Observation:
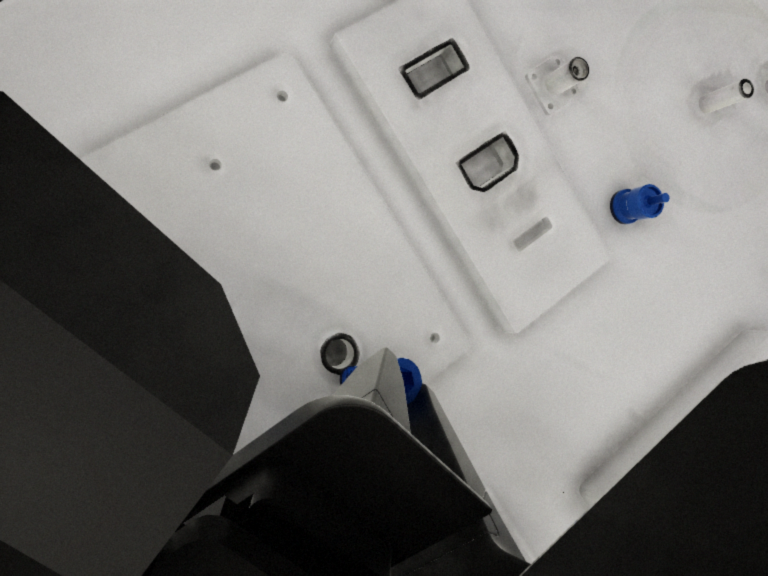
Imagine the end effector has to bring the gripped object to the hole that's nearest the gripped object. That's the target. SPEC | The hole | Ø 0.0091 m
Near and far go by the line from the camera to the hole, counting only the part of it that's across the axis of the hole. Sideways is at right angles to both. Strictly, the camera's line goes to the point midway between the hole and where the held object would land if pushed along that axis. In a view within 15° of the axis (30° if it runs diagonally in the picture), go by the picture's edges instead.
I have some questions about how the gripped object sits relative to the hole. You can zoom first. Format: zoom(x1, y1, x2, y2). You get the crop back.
zoom(260, 310, 400, 450)
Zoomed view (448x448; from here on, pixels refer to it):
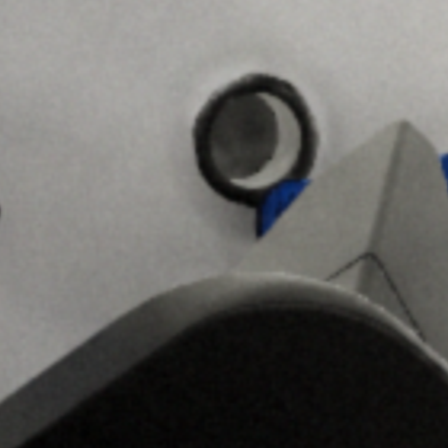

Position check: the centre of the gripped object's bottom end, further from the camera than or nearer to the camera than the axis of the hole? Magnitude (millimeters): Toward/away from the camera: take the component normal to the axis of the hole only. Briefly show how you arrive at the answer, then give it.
Leading end at (289, 221), hole at (256, 140)
Gap along the axis ≈ 4.6 mm
Pushed straight in, it lands at (277, 216)
Its miss has a component of 45.8 px further from the camera
Scale that way ≈ 9.9 px/mm
Offset = 45.8 / 9.9 = 4.6 mm
Final answer: further, 4.6 mm

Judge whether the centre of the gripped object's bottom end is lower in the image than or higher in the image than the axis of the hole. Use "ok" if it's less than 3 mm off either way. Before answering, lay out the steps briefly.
Leading end at (289, 221), hole at (256, 140)
Gap along the axis ≈ 4.6 mm
Pushed straight in, it lands at (277, 216)
Its miss has a component of 63.9 px toward the bottom of the picture
Scale that way ≈ 10.41 px/mm
Offset = 63.9 / 10.41 = 6.1 mm
Final answer: lower

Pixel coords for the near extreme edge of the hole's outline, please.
(212, 124)

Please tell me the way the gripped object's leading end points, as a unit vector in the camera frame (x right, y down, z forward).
[-0.55, 0.11, 0.83]
